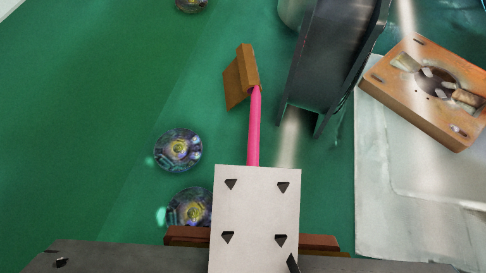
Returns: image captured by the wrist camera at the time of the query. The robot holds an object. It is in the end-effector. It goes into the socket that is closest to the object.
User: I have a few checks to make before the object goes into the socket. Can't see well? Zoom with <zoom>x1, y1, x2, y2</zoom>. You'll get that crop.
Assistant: <zoom>200, 40, 300, 140</zoom>
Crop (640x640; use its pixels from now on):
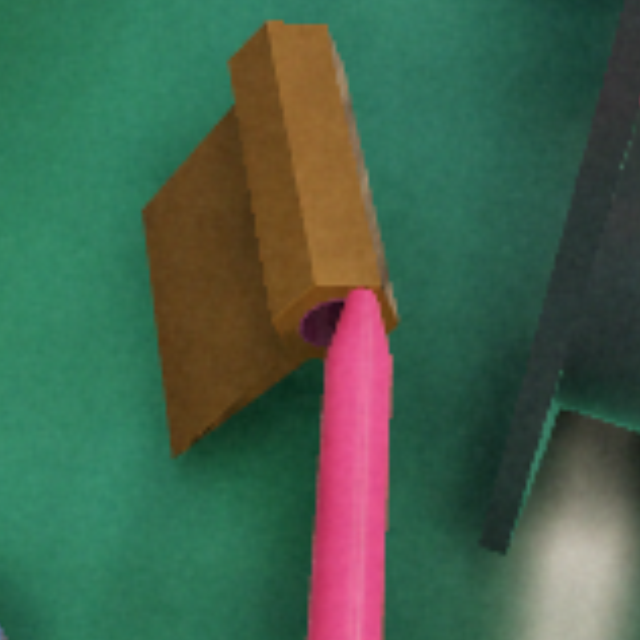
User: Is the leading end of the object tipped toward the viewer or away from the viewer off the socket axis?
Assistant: Away
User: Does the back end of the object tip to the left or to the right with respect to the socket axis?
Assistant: Left
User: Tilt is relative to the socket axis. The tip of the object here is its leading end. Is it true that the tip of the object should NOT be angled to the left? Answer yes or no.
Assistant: no
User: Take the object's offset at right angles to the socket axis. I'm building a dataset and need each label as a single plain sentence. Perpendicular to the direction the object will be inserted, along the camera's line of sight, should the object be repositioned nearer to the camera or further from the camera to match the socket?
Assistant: It should be repositioned further from the camera.
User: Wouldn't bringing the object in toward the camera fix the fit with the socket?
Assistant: No
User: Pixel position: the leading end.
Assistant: (361, 299)
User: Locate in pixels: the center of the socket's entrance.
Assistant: (336, 324)
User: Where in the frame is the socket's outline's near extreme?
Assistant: (331, 301)
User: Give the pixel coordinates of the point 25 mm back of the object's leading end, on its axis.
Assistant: (354, 445)
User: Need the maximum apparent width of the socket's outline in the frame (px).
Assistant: 70
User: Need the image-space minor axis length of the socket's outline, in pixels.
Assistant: 44
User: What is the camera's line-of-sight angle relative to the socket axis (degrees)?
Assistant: 51
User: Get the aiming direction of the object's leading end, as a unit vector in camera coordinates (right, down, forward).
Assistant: [0.07, -0.82, 0.57]
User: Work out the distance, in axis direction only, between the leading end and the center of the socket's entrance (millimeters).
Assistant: 1
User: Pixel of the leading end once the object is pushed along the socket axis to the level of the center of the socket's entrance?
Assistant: (360, 293)
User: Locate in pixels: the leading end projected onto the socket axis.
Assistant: (337, 330)
